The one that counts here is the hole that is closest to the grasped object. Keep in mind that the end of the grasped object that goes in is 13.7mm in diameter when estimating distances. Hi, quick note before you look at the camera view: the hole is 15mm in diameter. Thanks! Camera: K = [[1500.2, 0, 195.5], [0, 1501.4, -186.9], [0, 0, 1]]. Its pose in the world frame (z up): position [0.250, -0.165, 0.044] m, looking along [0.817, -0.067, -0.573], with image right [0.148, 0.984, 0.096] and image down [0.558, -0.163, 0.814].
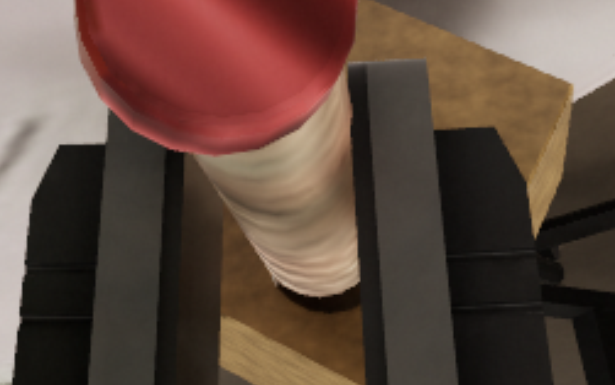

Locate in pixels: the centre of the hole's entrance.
[328, 247]
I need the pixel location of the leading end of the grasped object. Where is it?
[319, 234]
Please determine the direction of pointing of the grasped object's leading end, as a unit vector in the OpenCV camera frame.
[0.15, 0.44, 0.89]
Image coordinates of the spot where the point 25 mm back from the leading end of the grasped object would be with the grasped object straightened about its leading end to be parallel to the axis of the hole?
[298, 151]
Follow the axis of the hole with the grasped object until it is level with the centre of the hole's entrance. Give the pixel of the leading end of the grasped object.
[323, 253]
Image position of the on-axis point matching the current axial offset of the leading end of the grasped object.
[324, 228]
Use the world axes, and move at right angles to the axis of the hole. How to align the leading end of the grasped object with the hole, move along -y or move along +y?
+y
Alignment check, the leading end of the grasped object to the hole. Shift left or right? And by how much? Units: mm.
0.7 mm right
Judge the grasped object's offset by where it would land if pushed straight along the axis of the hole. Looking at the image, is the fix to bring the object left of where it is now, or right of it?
The fix is to bring it right.
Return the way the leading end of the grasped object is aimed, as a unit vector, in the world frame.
[0.99, 0.02, -0.14]
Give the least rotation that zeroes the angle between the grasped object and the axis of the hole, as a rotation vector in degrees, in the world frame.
[0, -8, -1]
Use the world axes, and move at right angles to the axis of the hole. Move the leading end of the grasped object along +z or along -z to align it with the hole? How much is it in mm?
0.6 mm -z
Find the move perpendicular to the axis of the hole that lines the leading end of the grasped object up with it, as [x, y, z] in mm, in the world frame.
[0.0, 0.7, -0.6]
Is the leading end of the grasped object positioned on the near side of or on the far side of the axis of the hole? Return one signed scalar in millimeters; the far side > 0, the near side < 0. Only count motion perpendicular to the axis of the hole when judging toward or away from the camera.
-0.5
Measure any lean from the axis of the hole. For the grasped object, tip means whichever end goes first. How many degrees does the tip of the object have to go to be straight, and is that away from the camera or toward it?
8°, toward the camera
